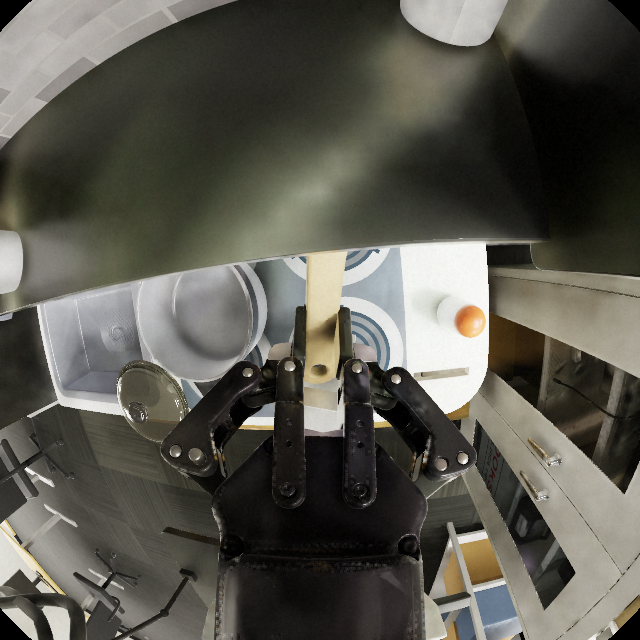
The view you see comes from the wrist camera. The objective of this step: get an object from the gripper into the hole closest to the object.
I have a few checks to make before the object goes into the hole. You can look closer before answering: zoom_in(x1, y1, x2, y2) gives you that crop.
zoom_in(220, 270, 380, 430)
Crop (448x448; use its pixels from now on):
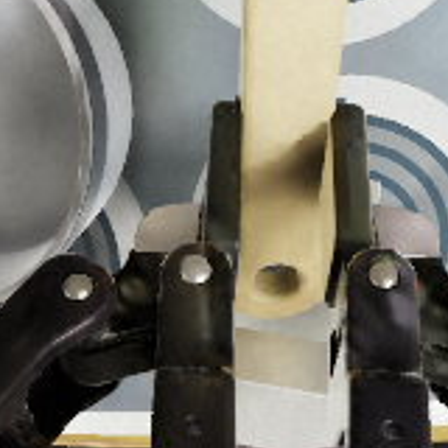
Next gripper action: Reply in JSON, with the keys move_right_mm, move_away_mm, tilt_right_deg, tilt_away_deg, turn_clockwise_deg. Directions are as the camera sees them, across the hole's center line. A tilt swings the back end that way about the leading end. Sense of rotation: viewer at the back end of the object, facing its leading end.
{"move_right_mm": -0.2, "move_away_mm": -0.7, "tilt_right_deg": 1, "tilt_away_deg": 0, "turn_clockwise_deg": 16}
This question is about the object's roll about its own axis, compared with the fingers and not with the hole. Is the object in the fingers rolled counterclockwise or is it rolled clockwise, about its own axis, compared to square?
Counterclockwise
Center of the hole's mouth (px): (270, 309)
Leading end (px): (271, 306)
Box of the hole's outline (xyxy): [198, 276, 338, 343]
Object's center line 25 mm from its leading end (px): (276, 237)
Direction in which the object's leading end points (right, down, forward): [-0.05, 0.78, 0.63]
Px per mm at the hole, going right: 4.0
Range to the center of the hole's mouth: 21.0 cm
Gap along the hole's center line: 0 mm
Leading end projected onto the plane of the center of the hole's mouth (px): (271, 307)
